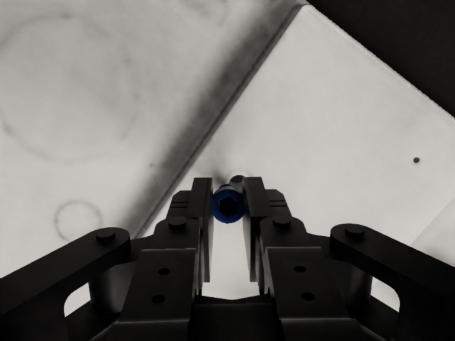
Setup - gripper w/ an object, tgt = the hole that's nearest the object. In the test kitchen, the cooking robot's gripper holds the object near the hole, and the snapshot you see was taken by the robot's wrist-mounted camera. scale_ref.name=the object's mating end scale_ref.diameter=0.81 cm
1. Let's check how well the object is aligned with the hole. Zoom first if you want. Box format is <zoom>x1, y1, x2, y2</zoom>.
<zoom>180, 160, 280, 260</zoom>
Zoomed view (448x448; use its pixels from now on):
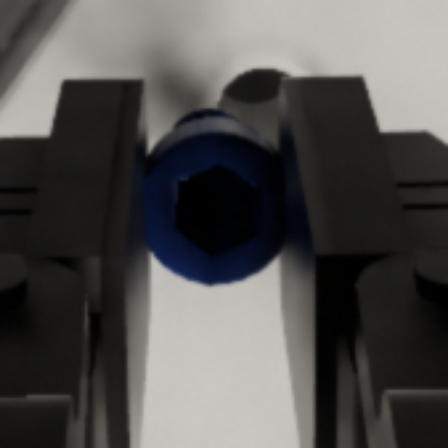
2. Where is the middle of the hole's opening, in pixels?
x=263, y=112
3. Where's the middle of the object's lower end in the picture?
x=208, y=150
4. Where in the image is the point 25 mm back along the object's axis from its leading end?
x=215, y=202
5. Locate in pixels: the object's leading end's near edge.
x=201, y=108
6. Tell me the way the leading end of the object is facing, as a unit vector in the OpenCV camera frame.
[-0.02, -0.12, 0.99]
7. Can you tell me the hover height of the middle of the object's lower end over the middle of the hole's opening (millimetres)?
4 mm
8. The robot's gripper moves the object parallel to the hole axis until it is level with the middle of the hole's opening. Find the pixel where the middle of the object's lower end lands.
x=206, y=134
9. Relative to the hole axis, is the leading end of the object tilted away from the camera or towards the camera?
Away
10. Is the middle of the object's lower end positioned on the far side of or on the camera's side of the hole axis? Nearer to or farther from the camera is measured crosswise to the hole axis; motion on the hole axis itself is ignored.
Far side
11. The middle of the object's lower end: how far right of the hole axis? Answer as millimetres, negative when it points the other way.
-6
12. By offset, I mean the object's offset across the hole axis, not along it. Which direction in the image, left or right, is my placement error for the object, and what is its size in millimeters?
Left, 6 mm
